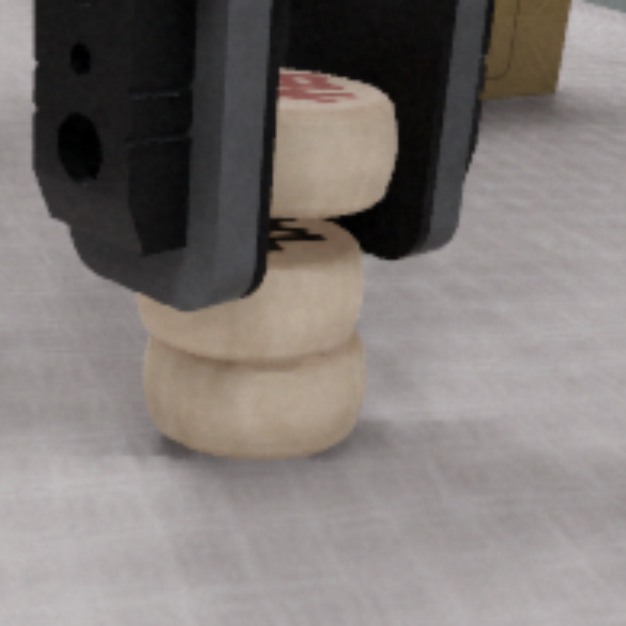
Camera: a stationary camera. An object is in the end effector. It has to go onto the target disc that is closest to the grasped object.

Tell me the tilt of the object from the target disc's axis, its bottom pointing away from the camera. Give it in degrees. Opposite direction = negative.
0.8
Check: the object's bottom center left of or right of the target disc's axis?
right
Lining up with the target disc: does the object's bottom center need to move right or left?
left
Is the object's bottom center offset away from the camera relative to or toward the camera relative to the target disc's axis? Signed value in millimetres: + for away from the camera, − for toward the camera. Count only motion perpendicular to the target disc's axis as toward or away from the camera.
-2
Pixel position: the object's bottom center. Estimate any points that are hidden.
[274, 189]
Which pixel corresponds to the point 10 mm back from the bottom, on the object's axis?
[281, 94]
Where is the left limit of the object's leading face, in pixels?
[161, 180]
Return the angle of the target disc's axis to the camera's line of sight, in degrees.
73.5°
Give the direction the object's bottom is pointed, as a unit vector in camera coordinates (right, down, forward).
[-0.09, 0.94, 0.34]
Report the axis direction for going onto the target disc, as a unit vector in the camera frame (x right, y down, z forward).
[-0.08, 0.94, 0.32]
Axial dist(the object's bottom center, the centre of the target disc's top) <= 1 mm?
no
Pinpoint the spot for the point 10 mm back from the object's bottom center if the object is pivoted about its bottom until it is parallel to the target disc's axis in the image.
[280, 94]
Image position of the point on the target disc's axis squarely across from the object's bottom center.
[255, 184]
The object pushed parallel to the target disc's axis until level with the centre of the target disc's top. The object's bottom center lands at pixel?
[271, 237]
